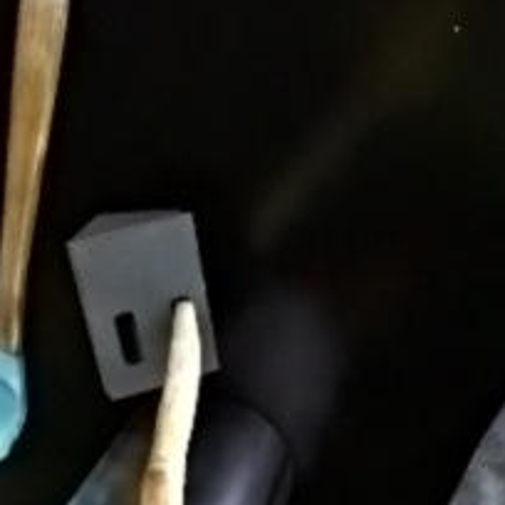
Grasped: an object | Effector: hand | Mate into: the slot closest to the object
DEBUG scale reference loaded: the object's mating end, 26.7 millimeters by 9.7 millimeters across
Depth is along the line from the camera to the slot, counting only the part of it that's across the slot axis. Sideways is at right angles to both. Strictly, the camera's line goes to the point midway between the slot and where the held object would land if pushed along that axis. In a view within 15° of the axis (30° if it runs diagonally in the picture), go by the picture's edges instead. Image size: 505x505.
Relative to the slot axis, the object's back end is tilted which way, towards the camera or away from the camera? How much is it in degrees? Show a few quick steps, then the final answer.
Leading end at (188, 326)
50 mm back along its center line: (185, 353)
If it were straight, that would be at (215, 341)
The difference has a component of 19.8 px towards the camera
At about 2.11 px/mm, that's 19.8 / 2.11 = 9.4 mm
Its back end leans asin(9.4 / 50) = 11° that way, so its leading end points away from the camera
So: 11° towards
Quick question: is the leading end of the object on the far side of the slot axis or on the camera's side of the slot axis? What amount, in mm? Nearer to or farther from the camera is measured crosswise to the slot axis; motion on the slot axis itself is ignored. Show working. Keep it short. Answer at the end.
Leading end at (188, 326), slot at (184, 323)
Gap along the axis ≈ 8.5 mm
Pushed straight in, it lands at (184, 324)
Its miss has a component of 0.4 px towards the camera
Scale that way ≈ 1.81 px/mm
Offset = 0.4 / 1.81 = 0.2 mm
So: 0.2 mm to the camera's side
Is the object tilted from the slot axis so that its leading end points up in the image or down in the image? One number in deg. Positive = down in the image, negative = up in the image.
-12
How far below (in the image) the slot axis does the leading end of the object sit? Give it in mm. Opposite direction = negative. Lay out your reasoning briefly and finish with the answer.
Leading end at (188, 326), slot at (184, 323)
Gap along the axis ≈ 8.5 mm
Pushed straight in, it lands at (184, 324)
Its miss has a component of 0.9 px down in the image
Scale that way ≈ 1.98 px/mm
Offset = 0.9 / 1.98 = 0.5 mm
So: 0.5
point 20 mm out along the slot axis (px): (194, 328)
